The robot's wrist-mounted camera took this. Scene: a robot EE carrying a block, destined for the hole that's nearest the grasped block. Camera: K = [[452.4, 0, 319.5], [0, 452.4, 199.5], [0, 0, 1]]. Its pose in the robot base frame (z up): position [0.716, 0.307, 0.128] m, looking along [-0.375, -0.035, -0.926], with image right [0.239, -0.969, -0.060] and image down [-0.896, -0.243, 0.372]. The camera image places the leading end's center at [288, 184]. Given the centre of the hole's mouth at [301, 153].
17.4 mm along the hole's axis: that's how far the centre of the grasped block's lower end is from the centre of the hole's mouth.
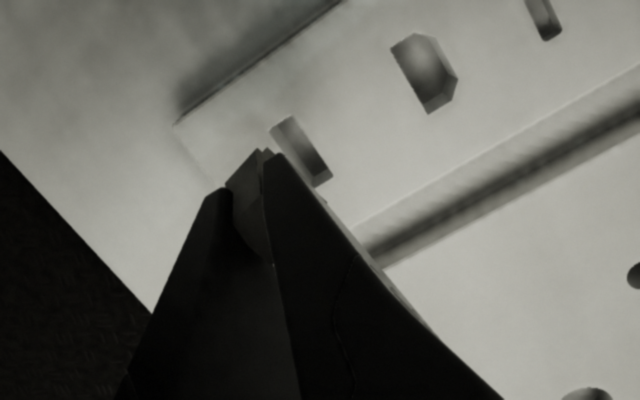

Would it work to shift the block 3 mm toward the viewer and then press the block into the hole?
No. Swing the block's tail end 2° to the right, pivoting on its leading end. Twist it 13° clockwise, as seen from its tail end. Then make that move, and push it straight in.

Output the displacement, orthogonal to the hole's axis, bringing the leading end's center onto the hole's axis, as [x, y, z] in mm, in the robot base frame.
[2.6, -0.7, 0.0]

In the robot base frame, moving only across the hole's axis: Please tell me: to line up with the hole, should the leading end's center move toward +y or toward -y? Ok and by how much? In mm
1 mm -y

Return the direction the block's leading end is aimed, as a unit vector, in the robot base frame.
[-0.03, -0.04, -1.00]

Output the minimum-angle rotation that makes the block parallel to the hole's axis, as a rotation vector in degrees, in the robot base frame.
[2, -2, 0]
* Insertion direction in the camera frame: [0.06, -0.37, 0.93]
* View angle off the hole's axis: 17°
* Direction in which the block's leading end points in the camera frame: [0.09, -0.33, 0.94]
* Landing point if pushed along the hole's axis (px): [296, 162]
